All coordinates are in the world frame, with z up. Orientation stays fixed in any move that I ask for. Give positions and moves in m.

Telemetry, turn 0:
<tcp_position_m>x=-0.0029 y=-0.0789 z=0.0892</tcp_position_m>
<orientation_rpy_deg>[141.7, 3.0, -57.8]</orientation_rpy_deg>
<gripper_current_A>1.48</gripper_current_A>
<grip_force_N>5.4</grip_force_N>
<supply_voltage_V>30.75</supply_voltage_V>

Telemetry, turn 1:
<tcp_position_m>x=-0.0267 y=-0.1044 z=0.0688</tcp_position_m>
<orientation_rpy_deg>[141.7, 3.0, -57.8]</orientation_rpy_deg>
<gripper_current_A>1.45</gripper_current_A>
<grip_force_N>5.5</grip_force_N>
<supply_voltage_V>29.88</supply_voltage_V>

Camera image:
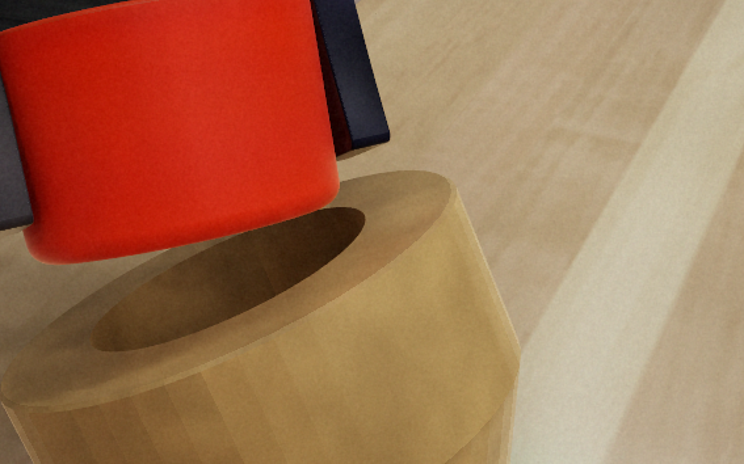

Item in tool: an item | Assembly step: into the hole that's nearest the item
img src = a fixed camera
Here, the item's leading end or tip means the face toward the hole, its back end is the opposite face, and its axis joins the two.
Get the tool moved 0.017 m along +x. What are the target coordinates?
x=-0.0097 y=-0.1044 z=0.0688
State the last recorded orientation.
[141.7, 3.0, -57.8]
